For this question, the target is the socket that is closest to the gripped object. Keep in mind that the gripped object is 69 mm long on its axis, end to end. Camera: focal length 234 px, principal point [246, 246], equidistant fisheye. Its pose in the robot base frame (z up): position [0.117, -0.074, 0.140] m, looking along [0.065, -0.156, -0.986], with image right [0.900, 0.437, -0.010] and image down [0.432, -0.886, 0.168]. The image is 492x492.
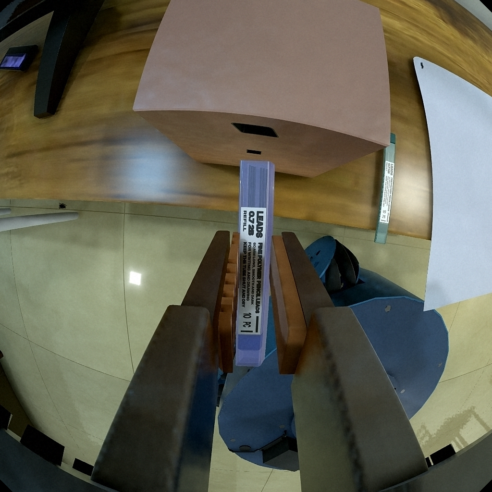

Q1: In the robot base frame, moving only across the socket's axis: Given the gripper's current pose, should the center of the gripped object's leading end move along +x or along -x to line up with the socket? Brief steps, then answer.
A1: Move right ≈ -1.9 mm, along [0.95, 0.31, 0.00]
Move farther from the camera ≈ -2.0 mm, along [0.00, 0.00, -1.00]
x: -1.9 × 0.95 + -2.0 × 0.0 = -1.8 mm
So: -x
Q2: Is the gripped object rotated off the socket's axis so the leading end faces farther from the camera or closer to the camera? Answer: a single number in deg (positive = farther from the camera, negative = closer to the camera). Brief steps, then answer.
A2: If it were straight, the gripped object would be seen about 79° from end-on
It's seen about 78° from end-on
Its rear end leans 79 - 78 = 1° closer to the camera, so its leading end points farther from the camera
So: 1
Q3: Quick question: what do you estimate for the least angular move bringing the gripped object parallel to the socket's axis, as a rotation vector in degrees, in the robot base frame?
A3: [1, 0, -6]
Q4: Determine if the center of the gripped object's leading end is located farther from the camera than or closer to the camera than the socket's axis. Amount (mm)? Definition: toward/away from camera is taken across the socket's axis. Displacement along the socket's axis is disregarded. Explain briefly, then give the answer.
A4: Leading end at [257, 162], socket at [256, 130]
Gap along the axis ≈ 9.5 mm
Pushed straight in, it lands at [262, 132]
Its miss has a component of 2.0 px farther from the camera
Scale that way ≈ 1.02 px/mm
Offset = 2.0 / 1.02 = 2.0 mm
So: 2.0 mm farther
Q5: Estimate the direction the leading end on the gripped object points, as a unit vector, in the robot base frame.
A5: [-0.41, 0.91, -0.01]
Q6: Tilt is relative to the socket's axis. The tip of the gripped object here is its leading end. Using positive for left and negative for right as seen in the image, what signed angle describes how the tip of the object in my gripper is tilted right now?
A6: 6°
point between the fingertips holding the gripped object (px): [254, 254]
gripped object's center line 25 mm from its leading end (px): [255, 244]
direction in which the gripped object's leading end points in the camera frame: [0.03, -0.99, -0.16]
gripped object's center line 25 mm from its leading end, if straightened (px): [246, 243]
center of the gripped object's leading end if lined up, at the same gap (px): [251, 159]
